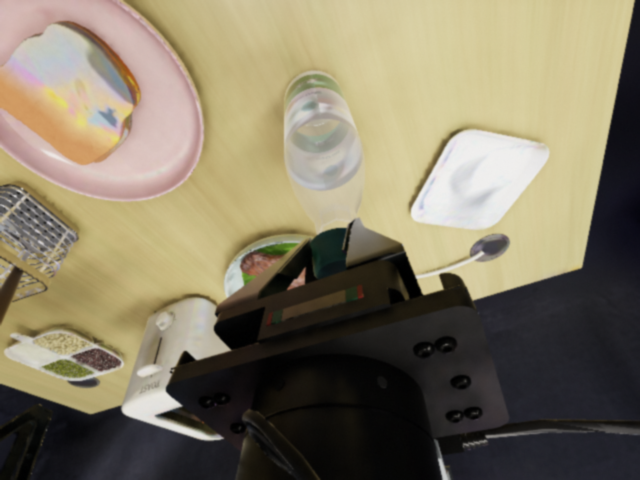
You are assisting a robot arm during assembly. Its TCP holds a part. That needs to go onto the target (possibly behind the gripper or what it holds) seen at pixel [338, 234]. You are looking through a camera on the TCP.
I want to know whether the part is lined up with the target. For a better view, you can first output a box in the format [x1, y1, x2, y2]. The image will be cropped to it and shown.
[280, 200, 380, 300]
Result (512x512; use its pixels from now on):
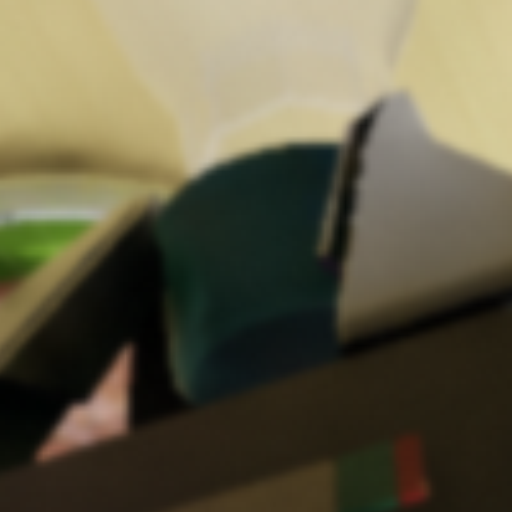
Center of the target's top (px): [298, 176]
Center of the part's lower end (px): [293, 230]
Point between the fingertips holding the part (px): [295, 202]
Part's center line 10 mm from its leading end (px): [306, 305]
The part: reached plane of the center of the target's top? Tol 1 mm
No
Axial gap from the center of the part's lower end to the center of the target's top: 8.4 mm
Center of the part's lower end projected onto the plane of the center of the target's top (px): [285, 179]
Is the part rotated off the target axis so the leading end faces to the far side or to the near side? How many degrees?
11 degrees to the near side
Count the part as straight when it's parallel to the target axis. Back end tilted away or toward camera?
away
